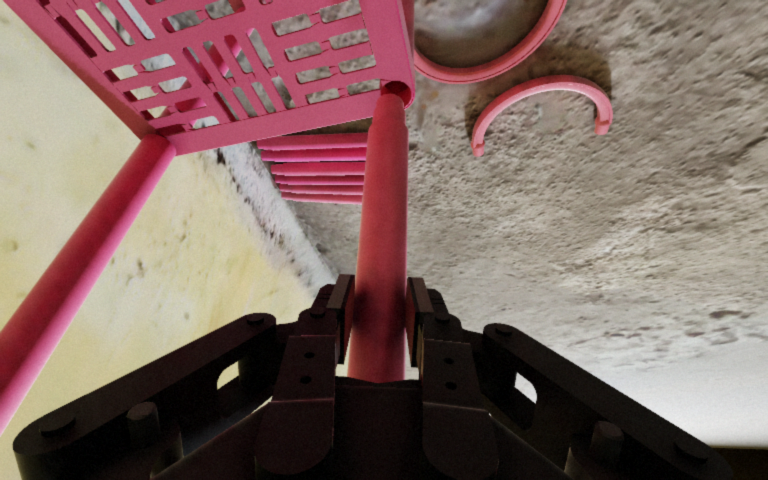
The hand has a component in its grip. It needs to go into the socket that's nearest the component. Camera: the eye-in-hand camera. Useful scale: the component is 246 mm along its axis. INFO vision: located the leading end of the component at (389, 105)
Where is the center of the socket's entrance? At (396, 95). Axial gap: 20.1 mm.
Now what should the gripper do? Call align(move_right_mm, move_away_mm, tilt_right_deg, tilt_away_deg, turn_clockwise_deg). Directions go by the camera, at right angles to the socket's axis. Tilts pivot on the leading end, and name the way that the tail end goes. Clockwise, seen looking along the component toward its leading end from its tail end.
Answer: align(3.6, 4.9, -1, -9, 0)
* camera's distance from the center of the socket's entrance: 25.9 cm
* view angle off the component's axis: 41°
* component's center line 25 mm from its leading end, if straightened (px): (388, 129)
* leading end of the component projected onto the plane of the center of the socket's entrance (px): (391, 88)
